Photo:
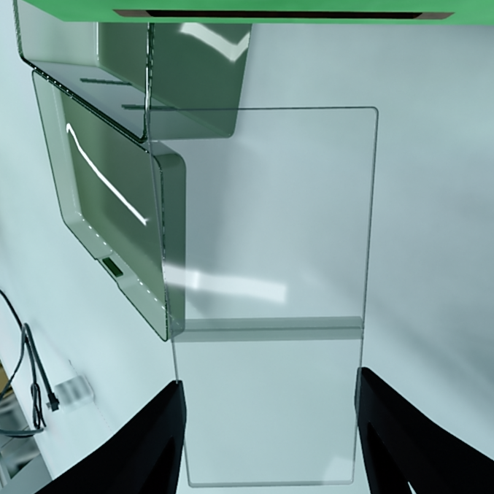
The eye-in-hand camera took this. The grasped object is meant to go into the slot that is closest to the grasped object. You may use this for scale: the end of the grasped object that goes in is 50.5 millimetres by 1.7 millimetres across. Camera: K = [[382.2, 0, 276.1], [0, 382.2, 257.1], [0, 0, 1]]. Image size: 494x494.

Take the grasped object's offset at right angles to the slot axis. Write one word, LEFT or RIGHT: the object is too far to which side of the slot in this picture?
LEFT
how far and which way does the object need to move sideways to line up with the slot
4.7 mm right
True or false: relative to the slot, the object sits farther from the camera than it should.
True
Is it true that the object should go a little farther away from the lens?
No
